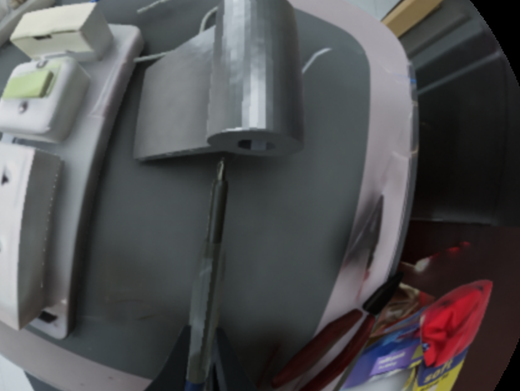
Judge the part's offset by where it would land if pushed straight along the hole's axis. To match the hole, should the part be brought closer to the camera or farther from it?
Closer

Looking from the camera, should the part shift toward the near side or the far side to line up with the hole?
Near side

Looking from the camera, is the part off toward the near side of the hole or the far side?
Far side

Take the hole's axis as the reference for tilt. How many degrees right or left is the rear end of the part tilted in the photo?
3° left.

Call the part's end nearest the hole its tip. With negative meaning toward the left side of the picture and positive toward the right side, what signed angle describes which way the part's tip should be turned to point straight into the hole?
-3°

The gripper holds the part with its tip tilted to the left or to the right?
The tip is tilted to the right.

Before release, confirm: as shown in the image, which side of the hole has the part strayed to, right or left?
Left

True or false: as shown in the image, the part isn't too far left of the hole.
False

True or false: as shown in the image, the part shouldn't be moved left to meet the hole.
True

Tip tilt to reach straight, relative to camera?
11° away from the camera.

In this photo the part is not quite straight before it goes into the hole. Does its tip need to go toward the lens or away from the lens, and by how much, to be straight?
Away from the lens, 11°
